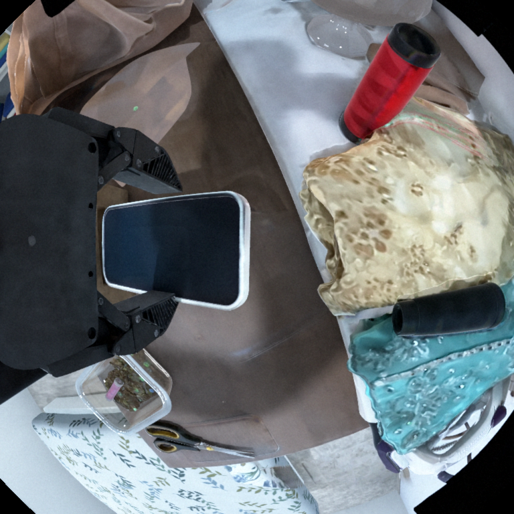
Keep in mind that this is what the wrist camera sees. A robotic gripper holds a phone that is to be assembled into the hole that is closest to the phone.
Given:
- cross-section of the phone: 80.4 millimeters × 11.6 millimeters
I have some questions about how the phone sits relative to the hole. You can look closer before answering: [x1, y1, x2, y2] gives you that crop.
[80, 120, 350, 390]
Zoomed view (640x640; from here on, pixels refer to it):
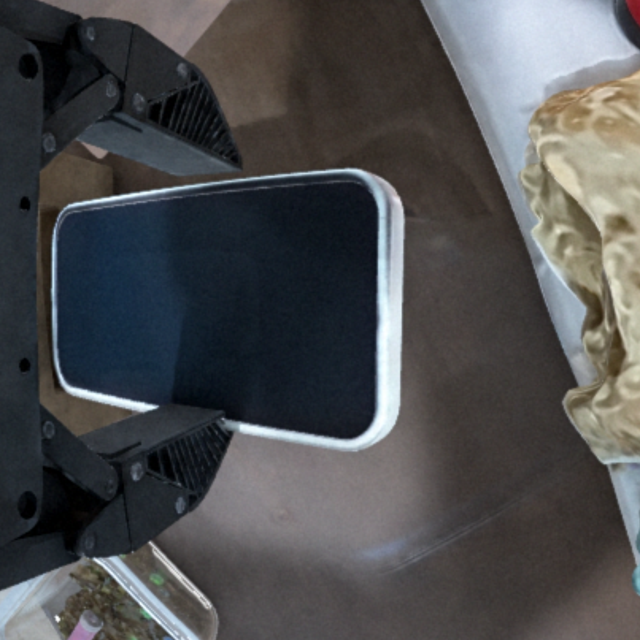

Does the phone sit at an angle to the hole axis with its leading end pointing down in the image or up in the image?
up

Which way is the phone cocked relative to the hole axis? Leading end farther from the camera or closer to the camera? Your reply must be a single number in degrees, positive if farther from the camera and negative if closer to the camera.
18

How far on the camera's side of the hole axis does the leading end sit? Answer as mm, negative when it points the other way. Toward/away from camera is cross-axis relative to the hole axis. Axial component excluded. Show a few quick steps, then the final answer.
Leading end at [60, 299], hole at [54, 298]
Gap along the axis ≈ 4.1 mm
Pushed straight in, it lands at [53, 300]
Its miss has a component of 0.7 px closer to the camera
Scale that way ≈ 1.38 px/mm
Offset = 0.7 / 1.38 = 0.5 mm
Final answer: 0.5

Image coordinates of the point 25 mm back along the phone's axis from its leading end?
[92, 300]

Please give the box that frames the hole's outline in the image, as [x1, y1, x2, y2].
[39, 203, 75, 395]

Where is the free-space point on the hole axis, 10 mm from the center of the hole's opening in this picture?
[70, 296]
